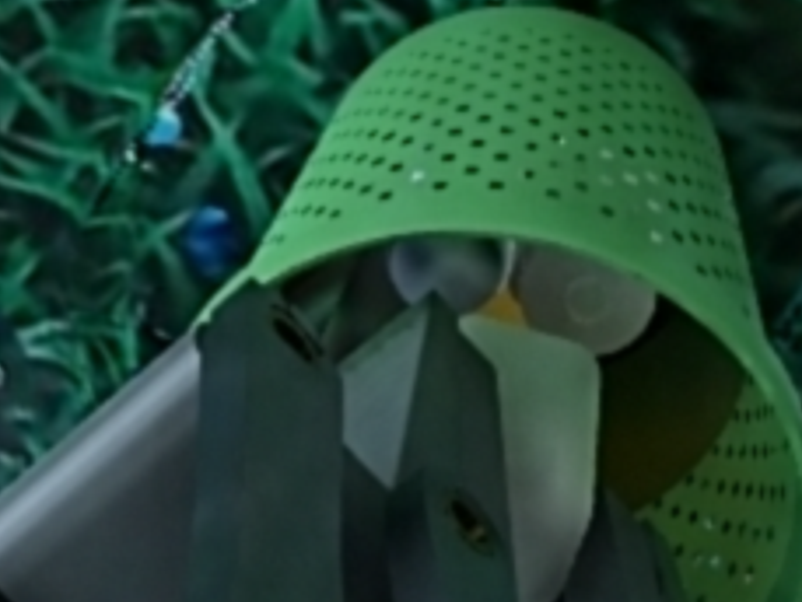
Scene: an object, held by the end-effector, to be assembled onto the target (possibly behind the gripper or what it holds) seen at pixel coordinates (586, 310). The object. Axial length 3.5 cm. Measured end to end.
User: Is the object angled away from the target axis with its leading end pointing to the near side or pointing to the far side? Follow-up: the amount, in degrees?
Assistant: Near side, 1 degree
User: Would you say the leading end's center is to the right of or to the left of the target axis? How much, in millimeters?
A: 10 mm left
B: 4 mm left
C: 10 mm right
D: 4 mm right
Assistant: A
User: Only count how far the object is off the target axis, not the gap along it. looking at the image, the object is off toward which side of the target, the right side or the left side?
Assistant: the left side
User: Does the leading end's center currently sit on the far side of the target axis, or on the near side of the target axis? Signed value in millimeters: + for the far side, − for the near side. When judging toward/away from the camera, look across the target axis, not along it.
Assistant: -1
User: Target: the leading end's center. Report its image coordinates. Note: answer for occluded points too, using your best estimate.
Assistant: (508,391)
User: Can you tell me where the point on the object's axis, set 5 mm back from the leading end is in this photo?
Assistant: (504,410)
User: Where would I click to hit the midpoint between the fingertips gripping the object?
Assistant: (482,483)
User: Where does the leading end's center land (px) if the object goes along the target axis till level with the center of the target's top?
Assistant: (519,300)
